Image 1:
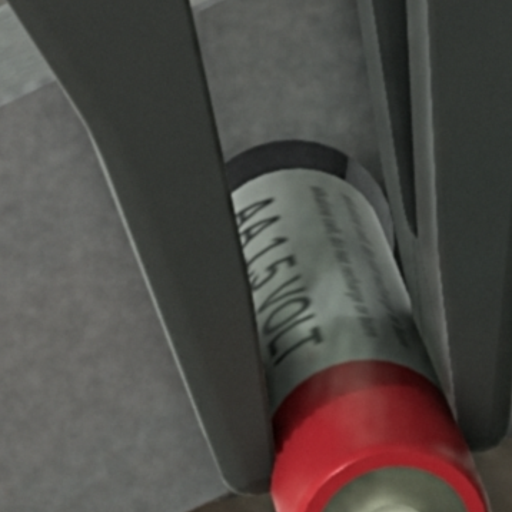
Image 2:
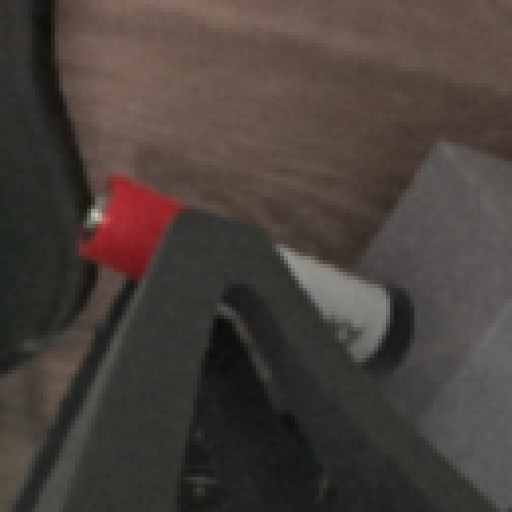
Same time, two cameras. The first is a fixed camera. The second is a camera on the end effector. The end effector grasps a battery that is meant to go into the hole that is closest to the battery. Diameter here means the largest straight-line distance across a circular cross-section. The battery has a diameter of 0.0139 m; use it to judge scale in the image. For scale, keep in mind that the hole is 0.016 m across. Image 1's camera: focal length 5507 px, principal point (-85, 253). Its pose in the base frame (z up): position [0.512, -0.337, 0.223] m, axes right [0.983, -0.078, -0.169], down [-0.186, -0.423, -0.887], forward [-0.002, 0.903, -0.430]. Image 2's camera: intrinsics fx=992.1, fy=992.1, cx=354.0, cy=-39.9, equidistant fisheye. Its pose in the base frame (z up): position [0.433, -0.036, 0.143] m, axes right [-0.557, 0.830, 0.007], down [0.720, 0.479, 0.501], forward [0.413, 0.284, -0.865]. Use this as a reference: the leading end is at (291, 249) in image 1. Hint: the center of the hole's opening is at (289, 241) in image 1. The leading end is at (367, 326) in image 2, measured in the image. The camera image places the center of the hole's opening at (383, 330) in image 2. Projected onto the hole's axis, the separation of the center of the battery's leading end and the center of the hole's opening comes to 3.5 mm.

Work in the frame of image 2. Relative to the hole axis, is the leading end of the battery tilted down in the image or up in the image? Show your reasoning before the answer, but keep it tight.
Leading end at (367, 326)
50 mm back along its center line: (89, 209)
If it were straight, that would be at (84, 257)
The difference has a component of 48.2 px up in the image
At about 6.76 px/mm, that's 48.2 / 6.76 = 7.1 mm
Its back end leans asin(7.1 / 50) = 8° that way, so its leading end points down in the image
=> down
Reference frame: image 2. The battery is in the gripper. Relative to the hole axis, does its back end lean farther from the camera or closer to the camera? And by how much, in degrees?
7 degrees farther
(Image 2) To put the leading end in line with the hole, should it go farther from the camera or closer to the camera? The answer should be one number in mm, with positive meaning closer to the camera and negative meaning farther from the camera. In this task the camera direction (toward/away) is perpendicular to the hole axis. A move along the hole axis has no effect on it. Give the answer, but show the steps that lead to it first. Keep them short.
Image 2: leading end at (367, 326), hole at (383, 330)
Image 1: leading end at (291, 249), hole at (289, 241)
Let g be the gap along the axis, d the offset away from image 2's camera, and s the offset downward in image 2
s ≈ 0.0 mm
In image 2 it looks 2.7 mm out along the axis: 0.81 g + 0.58 d = 2.7
In image 1 it looks 0.6 mm out along the axis: 0.25 g + 0.79 d - 0.57 s = 0.6
Solving: g = 3.6 mm, d = -0.4 mm
=> -0.4
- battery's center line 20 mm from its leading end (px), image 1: (330, 360)
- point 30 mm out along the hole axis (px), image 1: (335, 336)
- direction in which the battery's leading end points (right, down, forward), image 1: [-0.08, -0.40, 0.91]
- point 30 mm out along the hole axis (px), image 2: (226, 294)
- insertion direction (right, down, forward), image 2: [0.81, 0.36, 0.46]
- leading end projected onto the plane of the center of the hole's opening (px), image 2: (384, 330)
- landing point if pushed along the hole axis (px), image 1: (286, 239)
